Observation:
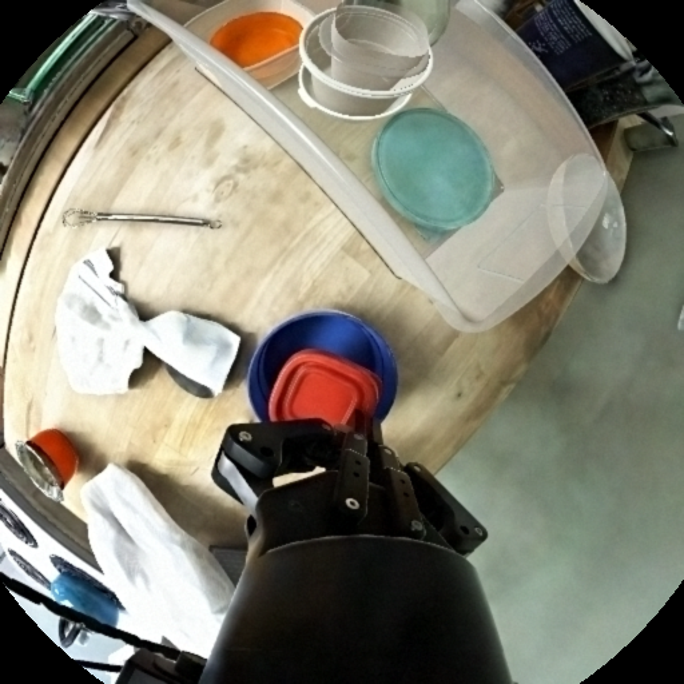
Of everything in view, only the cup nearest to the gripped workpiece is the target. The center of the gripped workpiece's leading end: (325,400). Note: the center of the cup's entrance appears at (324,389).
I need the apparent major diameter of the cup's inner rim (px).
145

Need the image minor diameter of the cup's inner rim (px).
132

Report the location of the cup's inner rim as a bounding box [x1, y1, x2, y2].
[250, 316, 395, 449]

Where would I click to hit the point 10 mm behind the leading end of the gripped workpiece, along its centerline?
(323,406)

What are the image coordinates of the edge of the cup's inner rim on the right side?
(395,374)

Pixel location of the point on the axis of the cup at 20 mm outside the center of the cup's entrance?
(326,401)

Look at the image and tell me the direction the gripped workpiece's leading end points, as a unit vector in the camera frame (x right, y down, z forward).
[0.06, -0.18, 0.98]

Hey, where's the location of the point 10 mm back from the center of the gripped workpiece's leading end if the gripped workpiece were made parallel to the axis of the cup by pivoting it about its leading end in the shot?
(326,407)

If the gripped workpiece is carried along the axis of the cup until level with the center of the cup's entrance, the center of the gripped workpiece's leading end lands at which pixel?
(324,395)

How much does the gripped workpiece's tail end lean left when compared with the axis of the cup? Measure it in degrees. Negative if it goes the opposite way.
10

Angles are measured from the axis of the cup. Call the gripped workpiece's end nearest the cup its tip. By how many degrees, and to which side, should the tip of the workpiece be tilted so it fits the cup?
10° to the left

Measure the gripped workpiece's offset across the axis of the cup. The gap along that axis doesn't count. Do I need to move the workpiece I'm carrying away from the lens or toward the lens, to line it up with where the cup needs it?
I need to move it toward the lens.

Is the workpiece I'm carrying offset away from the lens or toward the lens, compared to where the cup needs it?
It's offset away from the lens.

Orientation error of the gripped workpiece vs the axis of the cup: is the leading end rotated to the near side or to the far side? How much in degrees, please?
6° to the far side

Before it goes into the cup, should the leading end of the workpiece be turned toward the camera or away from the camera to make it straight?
toward

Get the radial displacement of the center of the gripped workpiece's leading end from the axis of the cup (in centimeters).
0.5

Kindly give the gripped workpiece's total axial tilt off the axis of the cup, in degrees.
12
